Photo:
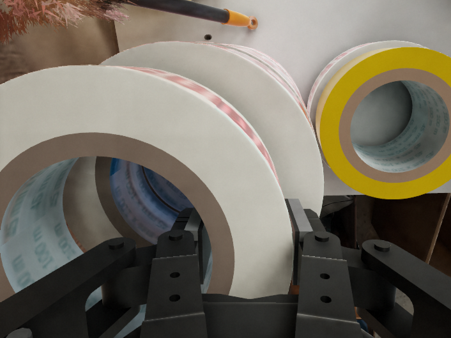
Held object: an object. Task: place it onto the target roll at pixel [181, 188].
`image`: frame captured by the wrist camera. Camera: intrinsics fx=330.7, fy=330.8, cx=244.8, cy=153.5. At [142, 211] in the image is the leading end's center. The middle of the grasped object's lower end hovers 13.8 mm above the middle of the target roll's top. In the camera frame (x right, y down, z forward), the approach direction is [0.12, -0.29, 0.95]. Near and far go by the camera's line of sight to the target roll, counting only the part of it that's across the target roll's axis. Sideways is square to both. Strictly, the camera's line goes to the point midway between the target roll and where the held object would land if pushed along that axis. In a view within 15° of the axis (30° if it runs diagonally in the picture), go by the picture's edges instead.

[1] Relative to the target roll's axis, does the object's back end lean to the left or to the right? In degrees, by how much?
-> Right, 3 degrees
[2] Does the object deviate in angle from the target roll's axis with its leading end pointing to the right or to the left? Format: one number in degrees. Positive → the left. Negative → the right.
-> 3
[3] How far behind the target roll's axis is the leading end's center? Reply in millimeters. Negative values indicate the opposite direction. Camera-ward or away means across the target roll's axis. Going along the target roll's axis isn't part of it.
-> 16.2
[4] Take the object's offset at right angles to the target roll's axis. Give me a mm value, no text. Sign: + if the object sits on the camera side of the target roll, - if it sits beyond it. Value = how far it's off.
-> -16.2
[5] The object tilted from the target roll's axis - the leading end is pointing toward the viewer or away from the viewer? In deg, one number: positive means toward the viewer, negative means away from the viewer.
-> -7
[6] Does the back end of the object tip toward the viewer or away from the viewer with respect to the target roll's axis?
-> Toward
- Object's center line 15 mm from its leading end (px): [132, 224]
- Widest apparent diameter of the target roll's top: 283 px
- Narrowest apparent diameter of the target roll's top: 252 px
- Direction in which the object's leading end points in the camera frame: [0.00, -0.24, 0.97]
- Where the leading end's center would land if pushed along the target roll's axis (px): [152, 199]
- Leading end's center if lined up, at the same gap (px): [172, 199]
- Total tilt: 7 degrees
